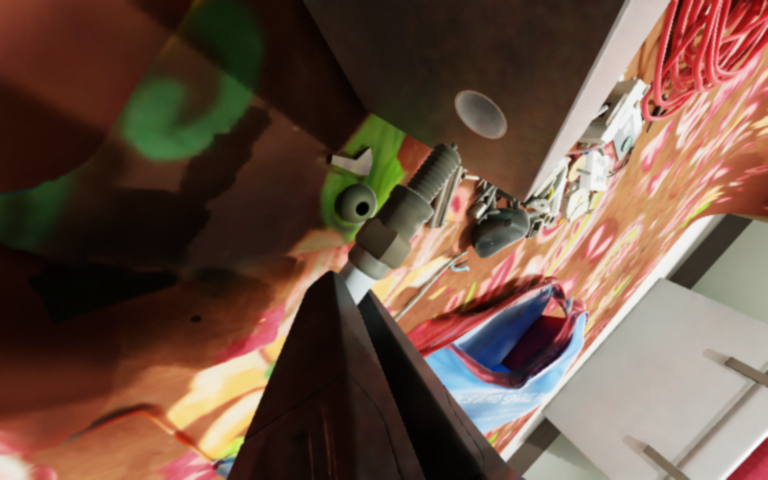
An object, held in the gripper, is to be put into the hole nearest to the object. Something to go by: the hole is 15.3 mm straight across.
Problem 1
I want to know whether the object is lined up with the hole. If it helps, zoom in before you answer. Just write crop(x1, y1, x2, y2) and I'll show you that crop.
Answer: crop(280, 40, 550, 310)
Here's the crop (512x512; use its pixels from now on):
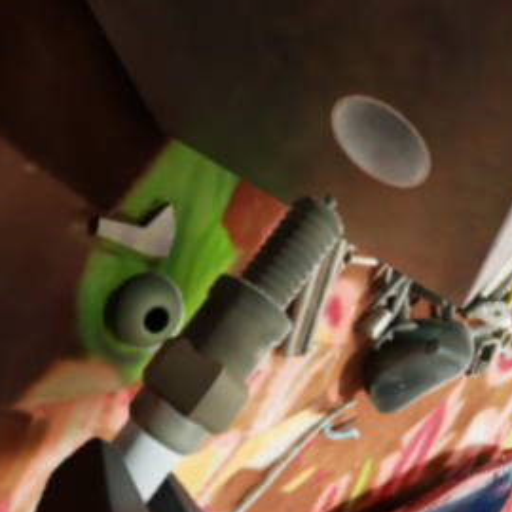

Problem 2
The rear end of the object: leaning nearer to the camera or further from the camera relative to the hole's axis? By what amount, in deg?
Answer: Nearer, 3°

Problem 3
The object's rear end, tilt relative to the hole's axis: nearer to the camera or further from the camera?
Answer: Nearer

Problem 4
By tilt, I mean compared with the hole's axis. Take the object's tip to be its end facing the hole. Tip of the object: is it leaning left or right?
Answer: Left.

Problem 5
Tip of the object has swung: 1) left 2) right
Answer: 1

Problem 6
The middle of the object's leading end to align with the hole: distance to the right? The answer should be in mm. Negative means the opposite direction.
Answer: 0.2

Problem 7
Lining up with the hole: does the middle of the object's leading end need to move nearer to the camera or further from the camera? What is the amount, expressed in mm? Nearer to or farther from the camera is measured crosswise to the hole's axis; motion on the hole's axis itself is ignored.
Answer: Nearer, 5.5 mm

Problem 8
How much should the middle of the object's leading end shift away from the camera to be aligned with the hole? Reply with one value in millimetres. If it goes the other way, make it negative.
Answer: -5.5

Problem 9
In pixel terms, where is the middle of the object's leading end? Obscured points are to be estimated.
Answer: [332, 198]

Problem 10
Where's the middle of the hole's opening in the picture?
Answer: [378, 144]

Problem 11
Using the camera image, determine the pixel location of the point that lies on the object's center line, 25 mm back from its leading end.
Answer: [238, 325]

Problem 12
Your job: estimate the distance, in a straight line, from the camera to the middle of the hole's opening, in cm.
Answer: 8.3 cm

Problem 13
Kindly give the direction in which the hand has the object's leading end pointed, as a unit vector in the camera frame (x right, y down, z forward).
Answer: [0.59, -0.81, 0.01]

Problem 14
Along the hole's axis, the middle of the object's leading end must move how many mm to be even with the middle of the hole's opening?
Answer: 7.9 mm

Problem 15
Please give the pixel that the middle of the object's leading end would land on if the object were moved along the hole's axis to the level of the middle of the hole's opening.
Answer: [364, 159]
